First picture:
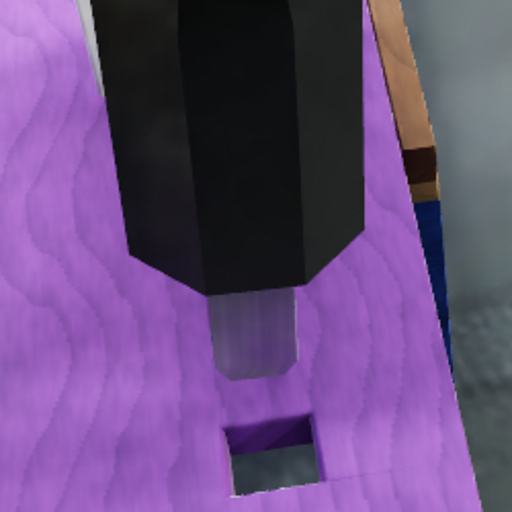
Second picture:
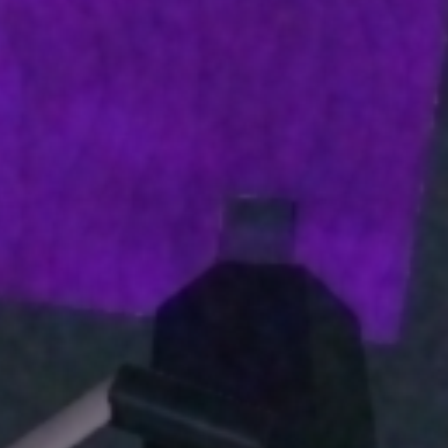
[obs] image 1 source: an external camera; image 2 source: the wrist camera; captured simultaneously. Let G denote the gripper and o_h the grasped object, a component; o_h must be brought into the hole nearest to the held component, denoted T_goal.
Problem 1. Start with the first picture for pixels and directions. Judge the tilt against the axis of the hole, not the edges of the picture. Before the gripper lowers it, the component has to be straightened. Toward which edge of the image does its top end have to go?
Left
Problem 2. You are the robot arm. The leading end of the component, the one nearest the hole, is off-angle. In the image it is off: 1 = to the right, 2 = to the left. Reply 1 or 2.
2
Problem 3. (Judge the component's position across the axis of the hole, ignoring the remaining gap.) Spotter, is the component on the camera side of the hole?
No
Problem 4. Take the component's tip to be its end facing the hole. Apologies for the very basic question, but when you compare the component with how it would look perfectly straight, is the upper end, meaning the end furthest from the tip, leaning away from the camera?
No
